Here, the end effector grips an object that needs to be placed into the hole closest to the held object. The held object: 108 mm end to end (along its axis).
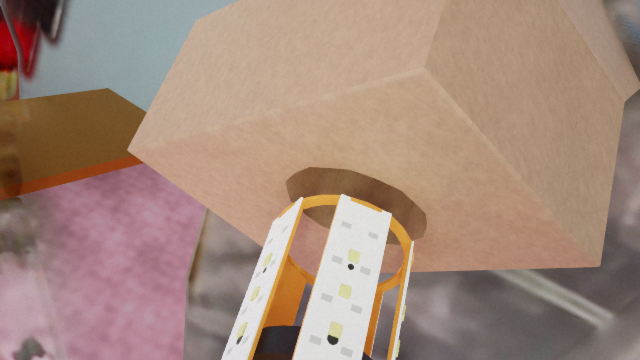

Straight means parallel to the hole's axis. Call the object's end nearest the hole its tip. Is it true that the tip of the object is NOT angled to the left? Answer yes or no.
no
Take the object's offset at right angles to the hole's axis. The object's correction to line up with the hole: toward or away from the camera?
Away
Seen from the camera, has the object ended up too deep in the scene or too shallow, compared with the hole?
Too shallow
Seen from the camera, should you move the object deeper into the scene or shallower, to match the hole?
Deeper
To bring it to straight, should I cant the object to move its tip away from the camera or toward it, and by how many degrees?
Tip toward the camera, 18°
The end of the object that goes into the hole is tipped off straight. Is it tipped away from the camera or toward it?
away
